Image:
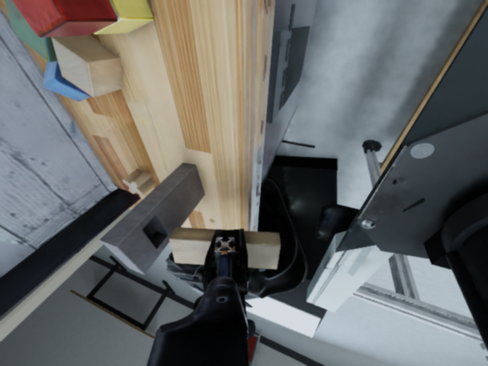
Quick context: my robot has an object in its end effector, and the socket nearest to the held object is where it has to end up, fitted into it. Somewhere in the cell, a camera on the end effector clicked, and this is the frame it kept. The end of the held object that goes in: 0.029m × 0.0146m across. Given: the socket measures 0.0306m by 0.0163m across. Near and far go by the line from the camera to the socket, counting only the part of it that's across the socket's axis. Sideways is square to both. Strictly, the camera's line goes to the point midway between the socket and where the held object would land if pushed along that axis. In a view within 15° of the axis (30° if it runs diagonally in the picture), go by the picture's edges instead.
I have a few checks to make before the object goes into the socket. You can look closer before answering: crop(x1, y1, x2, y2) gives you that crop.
crop(70, 156, 280, 366)
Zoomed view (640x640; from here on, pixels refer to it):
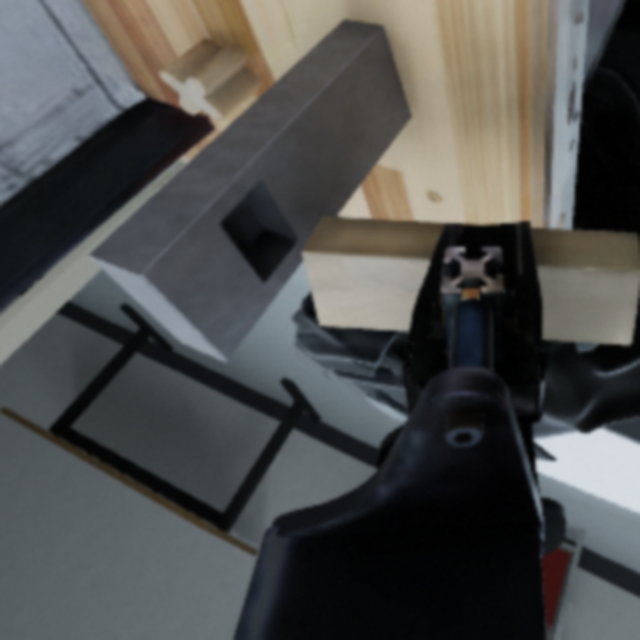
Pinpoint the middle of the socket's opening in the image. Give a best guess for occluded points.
(262, 232)
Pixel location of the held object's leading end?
(319, 271)
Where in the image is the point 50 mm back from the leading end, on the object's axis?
(493, 284)
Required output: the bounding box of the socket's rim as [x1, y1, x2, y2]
[219, 178, 298, 284]
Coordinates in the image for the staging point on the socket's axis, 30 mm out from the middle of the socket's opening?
(346, 260)
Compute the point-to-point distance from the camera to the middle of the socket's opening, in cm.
18.7 cm
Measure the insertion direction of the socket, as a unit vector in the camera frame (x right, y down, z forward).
[-0.93, -0.17, 0.32]
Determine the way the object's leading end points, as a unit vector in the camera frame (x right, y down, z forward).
[-1.00, -0.05, 0.07]
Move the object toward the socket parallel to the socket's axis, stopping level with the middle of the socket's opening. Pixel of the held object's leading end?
(262, 251)
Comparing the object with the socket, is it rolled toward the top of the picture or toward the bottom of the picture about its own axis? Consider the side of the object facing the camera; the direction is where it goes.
up
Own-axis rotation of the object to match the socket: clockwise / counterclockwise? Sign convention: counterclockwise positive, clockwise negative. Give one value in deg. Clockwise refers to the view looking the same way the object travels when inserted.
13
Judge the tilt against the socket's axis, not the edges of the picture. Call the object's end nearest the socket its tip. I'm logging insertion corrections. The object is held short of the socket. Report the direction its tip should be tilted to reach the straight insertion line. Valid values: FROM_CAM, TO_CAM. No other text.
FROM_CAM
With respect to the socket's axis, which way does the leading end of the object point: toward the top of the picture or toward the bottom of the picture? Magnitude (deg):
down, 13°
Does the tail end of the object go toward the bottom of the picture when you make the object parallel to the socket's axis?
yes
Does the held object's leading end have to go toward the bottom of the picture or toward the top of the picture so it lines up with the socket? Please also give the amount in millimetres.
up, 4.8 mm
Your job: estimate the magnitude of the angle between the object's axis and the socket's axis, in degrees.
17°
